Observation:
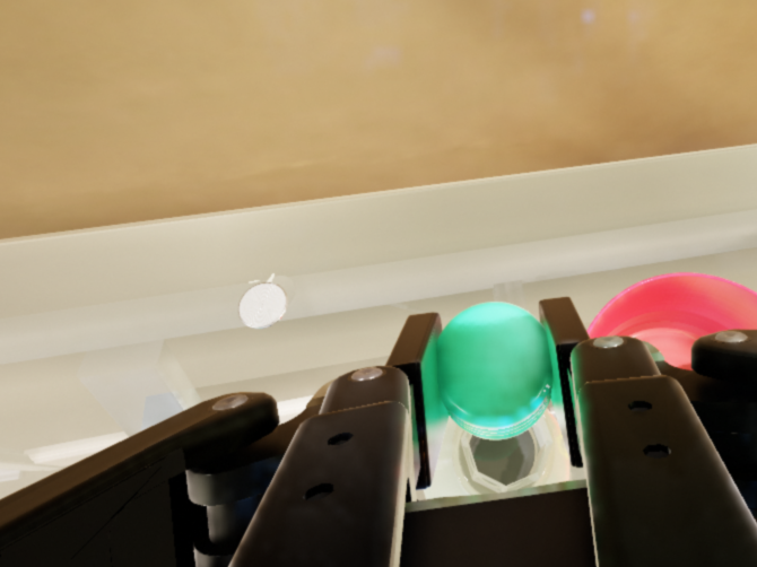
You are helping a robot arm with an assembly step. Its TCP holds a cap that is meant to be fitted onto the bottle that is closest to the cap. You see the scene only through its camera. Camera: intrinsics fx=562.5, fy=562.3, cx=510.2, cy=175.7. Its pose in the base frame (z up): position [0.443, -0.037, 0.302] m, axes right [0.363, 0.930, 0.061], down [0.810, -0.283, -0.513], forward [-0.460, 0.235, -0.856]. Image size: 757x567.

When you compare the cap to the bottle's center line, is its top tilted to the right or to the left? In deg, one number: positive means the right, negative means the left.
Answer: -5
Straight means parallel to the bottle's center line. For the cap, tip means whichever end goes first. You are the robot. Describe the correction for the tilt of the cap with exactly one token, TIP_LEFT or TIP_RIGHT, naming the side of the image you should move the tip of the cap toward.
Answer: TIP_LEFT
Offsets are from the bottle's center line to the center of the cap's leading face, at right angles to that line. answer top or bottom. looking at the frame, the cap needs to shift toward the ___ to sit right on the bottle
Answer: bottom
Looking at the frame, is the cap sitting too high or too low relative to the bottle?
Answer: Too high
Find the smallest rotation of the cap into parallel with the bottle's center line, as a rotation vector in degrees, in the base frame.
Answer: [-4, 5, 0]
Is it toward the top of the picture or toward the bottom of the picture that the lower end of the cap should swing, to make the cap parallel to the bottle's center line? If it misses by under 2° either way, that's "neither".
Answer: Up
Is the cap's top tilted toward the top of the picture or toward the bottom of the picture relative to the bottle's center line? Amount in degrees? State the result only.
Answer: Up, 3°
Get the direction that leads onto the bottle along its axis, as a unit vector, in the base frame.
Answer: [0.00, 0.00, -1.00]
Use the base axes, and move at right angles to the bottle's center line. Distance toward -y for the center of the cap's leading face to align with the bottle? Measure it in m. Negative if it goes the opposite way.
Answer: 0.0022
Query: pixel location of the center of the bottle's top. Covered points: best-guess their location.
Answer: (507,440)
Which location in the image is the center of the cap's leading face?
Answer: (496,379)
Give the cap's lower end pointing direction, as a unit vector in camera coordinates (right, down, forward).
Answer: [0.03, 0.56, 0.83]
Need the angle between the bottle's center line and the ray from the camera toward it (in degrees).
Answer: 7°
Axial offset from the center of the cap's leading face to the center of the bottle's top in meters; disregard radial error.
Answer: Hard to tell when looking along the axis: about 0.0000 to 0.0110 m. A side view would settle it.
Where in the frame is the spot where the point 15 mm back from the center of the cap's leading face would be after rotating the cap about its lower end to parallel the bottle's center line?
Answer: (499,364)
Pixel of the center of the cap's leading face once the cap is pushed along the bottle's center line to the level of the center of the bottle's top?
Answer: (496,382)
